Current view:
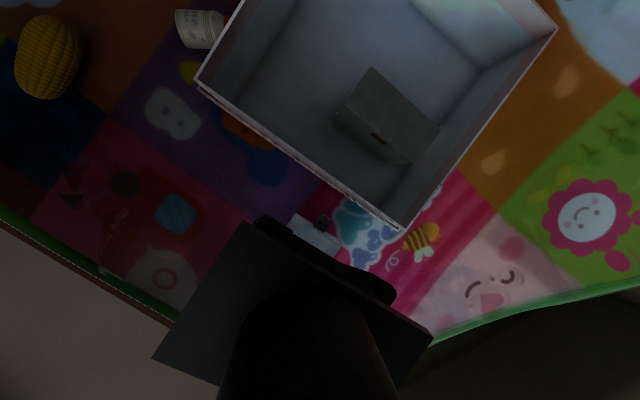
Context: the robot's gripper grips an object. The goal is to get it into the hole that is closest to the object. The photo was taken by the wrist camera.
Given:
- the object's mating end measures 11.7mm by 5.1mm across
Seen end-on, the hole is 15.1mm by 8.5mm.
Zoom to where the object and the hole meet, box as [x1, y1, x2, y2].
[250, 80, 430, 260]
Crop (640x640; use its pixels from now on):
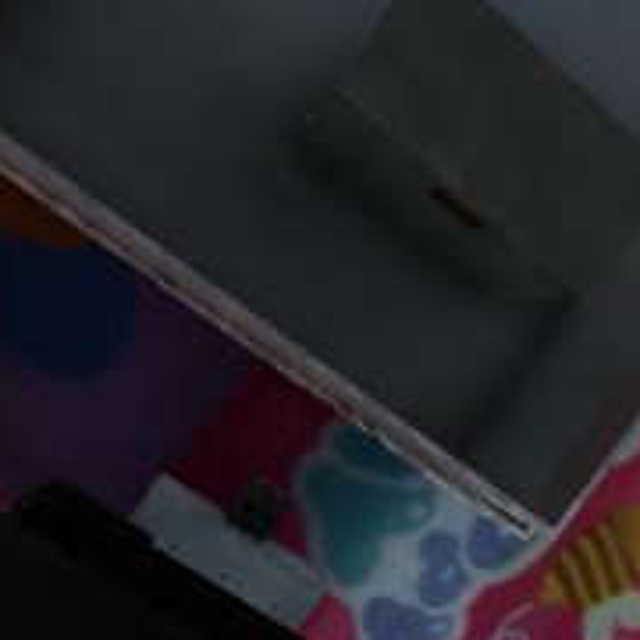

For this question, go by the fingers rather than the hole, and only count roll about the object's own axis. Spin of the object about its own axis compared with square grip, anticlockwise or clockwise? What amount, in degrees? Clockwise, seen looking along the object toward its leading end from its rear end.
Unclear from this view: somewhere between 19.0° clockwise and 16.0° anticlockwise. I'd look again from closer, or from another side.

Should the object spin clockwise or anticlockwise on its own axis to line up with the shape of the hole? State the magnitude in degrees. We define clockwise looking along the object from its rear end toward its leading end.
Hard to tell from this view: probably between 18.0° clockwise and 17.0° anticlockwise. I'd look again from closer, or from another side.

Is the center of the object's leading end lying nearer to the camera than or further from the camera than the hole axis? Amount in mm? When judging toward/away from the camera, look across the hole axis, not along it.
Hard to tell from this view: somewhere between 3 mm nearer and 7 mm further. I'd look again from closer, or from another side.

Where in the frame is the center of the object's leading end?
(272,487)

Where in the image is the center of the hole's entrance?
(456,209)

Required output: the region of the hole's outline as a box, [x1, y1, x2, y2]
[426, 186, 488, 230]

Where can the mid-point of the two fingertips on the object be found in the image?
(178,614)

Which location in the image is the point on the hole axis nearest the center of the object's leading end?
(259,479)

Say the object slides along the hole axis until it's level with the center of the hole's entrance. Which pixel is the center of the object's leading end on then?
(467,220)
